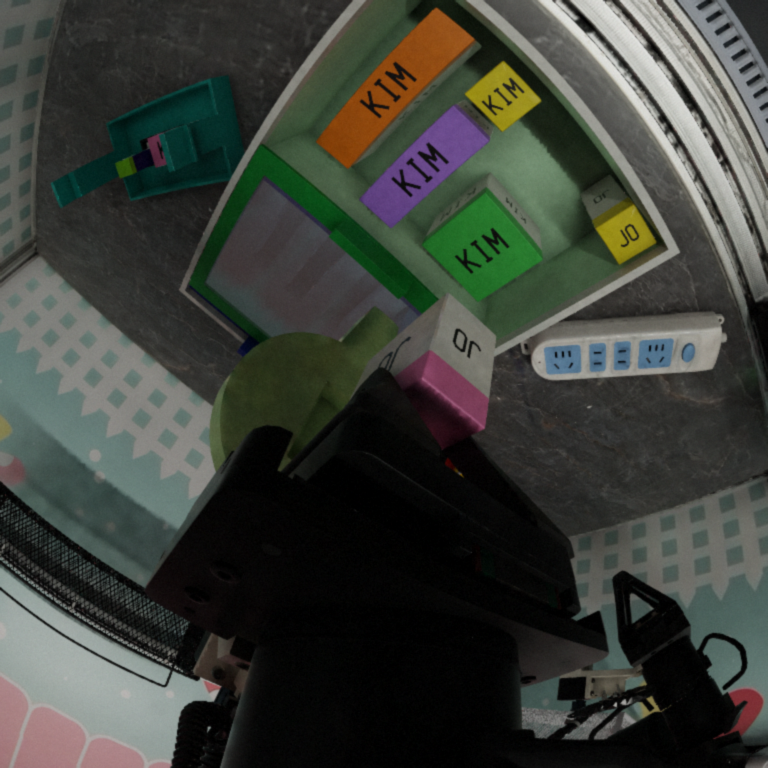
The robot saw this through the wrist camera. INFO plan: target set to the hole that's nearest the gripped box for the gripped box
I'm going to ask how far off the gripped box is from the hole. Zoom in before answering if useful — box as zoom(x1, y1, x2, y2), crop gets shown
zoom(190, 210, 540, 560)
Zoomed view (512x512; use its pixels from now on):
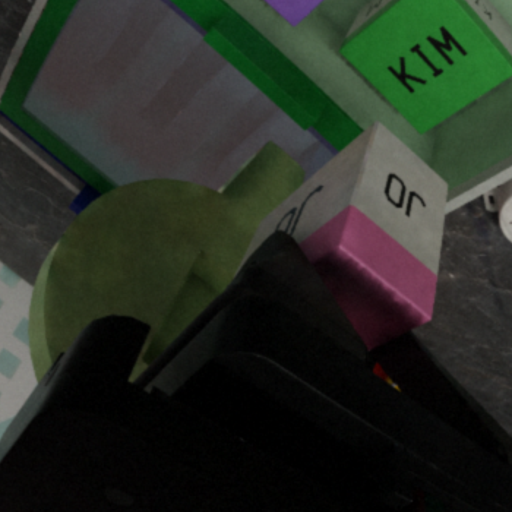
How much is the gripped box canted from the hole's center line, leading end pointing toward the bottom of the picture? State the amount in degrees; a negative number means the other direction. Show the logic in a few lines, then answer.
Leading end at x=271, y=301
50 mm back along its center line: x=377, y=227
If it were straight, that would be at x=386, y=239
The difference has a component of 14.5 px toward the top of the picture
At about 3.79 px/mm, that's 14.5 / 3.79 = 3.8 mm
Its back end leans asin(3.8 / 50) = 4° that way, so its leading end points toward the bottom of the picture
Final answer: 4
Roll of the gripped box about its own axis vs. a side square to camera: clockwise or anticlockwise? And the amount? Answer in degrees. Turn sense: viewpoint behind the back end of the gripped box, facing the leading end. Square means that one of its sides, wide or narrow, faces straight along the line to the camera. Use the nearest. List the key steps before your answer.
Across its leading end, its midline runs from x=234, y=274 to x=306, y=326
Square to the camera, that would run from x=245, y=262 to x=297, y=339
So it's rolled about 26° anticlockwise
Final answer: anticlockwise, 26°
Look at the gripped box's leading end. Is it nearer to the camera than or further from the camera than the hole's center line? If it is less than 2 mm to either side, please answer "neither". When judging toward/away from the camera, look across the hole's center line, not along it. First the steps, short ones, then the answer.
Leading end at x=271, y=301, hole at x=205, y=325
Gap along the axis ≈ 37.1 mm
Pushed straight in, it lands at x=210, y=333
Its miss has a component of 0.4 px further from the camera
Scale that way ≈ 2.15 px/mm
Offset = 0.4 / 2.15 = 0.2 mm
Final answer: neither
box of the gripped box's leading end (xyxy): [203, 220, 325, 392]
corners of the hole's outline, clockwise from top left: x=201, y=249, x=259, y=295, x=211, y=408, x=141, y=360
